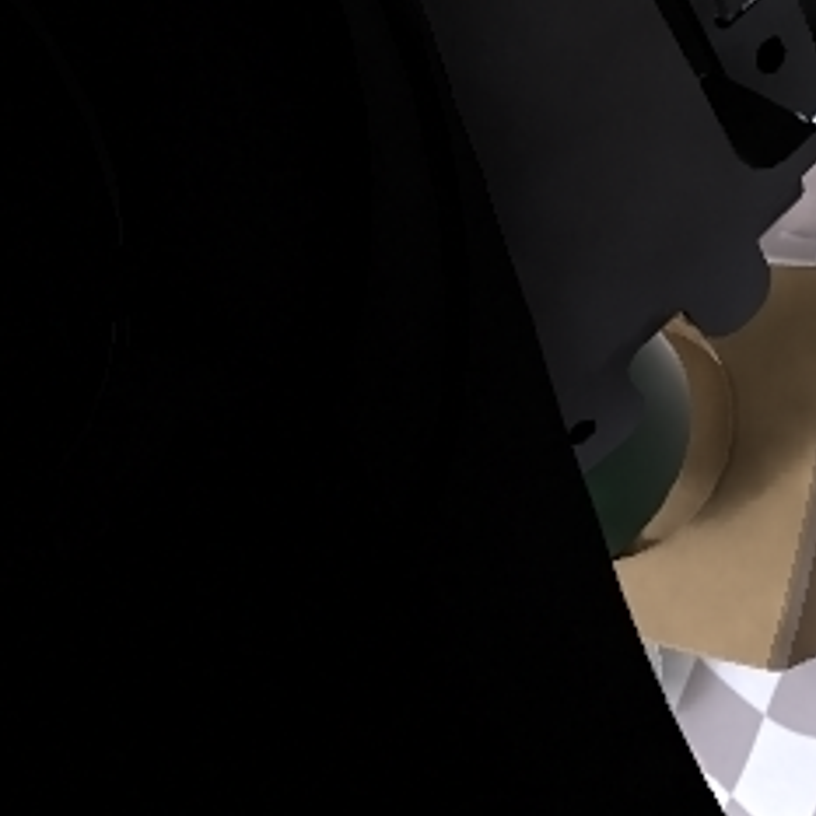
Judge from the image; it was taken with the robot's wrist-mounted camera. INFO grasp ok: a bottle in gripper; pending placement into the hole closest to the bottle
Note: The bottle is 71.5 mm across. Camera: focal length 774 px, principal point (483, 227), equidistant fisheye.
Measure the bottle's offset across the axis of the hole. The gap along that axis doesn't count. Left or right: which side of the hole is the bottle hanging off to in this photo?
left

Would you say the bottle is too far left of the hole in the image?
Yes

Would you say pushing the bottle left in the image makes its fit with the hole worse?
Yes

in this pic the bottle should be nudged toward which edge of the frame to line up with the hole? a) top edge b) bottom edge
a

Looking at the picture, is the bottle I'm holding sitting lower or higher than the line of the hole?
lower

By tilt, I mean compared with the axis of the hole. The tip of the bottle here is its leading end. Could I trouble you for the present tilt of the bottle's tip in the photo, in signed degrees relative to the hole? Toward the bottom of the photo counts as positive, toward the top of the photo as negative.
+9°

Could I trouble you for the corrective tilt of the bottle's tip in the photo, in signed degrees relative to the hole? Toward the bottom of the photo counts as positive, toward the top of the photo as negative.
-9°

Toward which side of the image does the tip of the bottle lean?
Right

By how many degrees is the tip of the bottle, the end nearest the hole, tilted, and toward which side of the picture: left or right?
6° to the right
